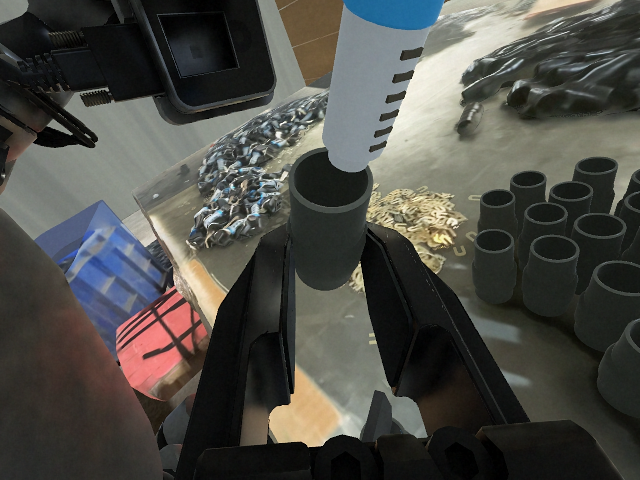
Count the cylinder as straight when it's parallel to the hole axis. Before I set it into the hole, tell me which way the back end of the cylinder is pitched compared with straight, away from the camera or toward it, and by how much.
Away from the camera by 5.1°
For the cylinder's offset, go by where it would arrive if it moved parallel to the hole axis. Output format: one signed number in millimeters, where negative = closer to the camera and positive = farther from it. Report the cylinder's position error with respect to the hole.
5
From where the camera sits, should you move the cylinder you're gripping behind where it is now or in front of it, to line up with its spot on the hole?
In front
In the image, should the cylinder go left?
Yes
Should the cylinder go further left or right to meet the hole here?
left
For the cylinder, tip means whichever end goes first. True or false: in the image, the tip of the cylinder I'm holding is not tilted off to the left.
False
